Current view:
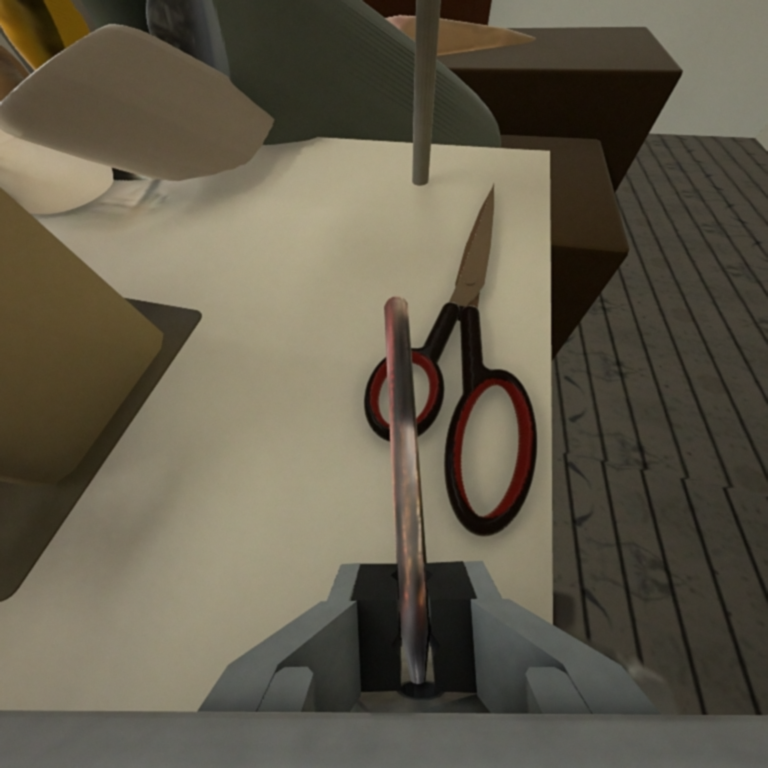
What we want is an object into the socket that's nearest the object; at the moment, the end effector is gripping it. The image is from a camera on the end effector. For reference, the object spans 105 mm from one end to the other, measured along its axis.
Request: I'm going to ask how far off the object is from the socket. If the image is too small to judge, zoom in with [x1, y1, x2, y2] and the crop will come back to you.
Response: [350, 530, 550, 730]
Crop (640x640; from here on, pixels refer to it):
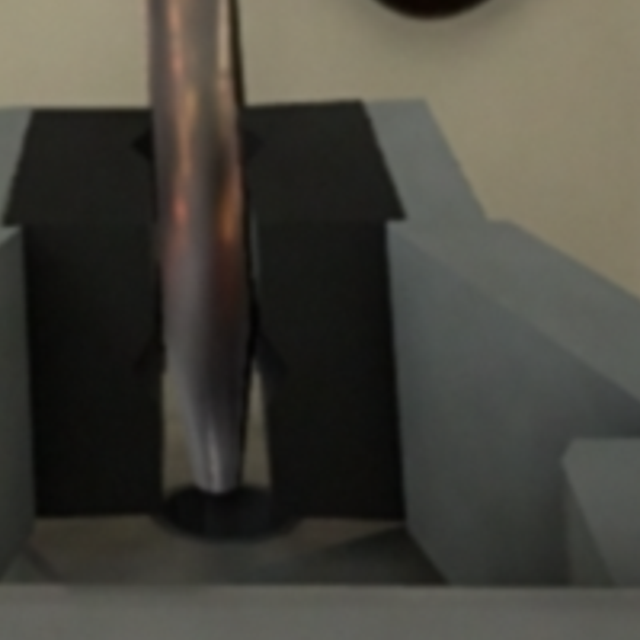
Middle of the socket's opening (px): [224, 510]
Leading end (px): [218, 478]
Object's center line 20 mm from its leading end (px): [198, 156]
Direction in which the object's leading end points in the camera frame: [0.04, 0.93, -0.36]
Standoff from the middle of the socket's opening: 1.5 mm
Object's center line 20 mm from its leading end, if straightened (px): [198, 150]
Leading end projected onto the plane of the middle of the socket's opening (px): [220, 507]

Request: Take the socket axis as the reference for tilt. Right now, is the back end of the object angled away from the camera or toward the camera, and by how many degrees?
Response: Toward the camera, 8 degrees

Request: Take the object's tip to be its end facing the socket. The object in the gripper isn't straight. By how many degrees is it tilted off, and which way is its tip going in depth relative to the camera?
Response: 8°, tip away from the camera

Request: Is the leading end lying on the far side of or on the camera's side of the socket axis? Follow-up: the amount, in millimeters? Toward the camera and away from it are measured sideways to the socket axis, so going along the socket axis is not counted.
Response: Far side, 0.4 mm
